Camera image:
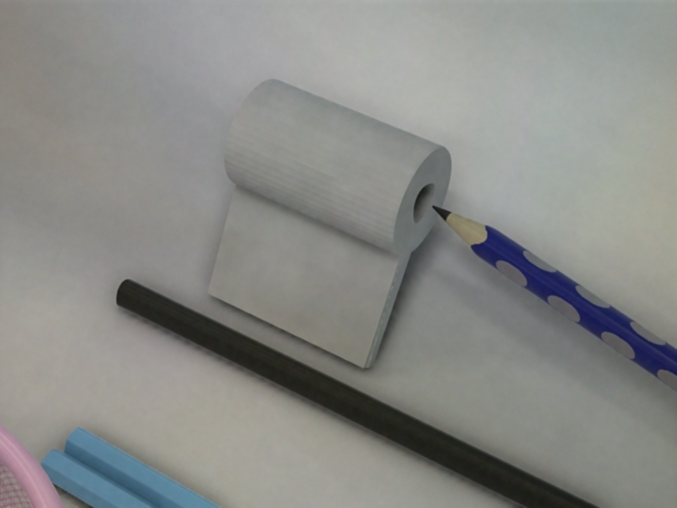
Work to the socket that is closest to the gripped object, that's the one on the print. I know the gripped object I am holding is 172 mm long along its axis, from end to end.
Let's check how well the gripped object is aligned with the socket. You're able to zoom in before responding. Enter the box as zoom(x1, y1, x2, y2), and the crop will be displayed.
zoom(340, 130, 520, 310)
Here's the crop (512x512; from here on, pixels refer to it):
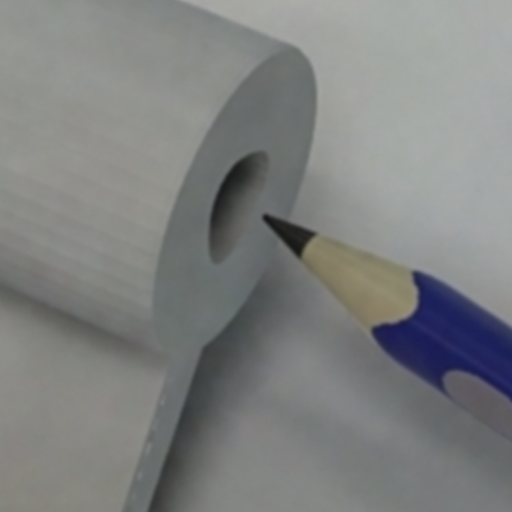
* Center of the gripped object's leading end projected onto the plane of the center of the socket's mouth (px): [234, 203]
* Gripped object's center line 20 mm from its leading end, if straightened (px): [492, 312]
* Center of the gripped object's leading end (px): [263, 216]

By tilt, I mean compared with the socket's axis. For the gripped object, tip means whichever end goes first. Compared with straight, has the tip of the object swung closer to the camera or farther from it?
farther
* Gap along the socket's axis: 2.6 mm
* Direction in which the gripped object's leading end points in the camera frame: [-0.74, -0.53, 0.41]
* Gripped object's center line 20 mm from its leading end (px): [466, 352]

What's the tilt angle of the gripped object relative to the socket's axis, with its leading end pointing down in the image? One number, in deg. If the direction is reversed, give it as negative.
-10

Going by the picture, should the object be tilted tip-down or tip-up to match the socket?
tip-down
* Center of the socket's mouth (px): [236, 204]
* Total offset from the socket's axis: 0.5 mm
